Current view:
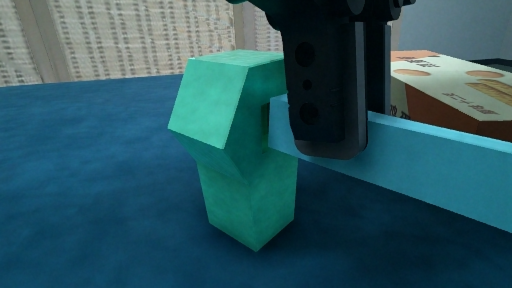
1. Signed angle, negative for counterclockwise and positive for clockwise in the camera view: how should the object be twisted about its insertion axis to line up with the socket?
-4°
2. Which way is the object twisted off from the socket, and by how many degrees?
Clockwise, 4°
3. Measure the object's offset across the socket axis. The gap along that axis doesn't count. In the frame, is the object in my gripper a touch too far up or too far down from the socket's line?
up
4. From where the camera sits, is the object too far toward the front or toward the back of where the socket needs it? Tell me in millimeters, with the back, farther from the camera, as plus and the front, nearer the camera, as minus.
-2.5 mm
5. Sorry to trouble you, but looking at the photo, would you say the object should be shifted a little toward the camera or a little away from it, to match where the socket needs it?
away
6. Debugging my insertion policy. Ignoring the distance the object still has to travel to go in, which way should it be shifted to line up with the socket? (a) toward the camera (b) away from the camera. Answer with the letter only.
b
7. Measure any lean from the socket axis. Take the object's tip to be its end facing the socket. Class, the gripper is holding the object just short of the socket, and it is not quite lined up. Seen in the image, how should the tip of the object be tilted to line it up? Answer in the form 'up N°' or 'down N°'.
down 2°
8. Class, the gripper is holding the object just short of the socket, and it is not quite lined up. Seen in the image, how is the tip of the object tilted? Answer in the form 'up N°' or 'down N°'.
up 2°
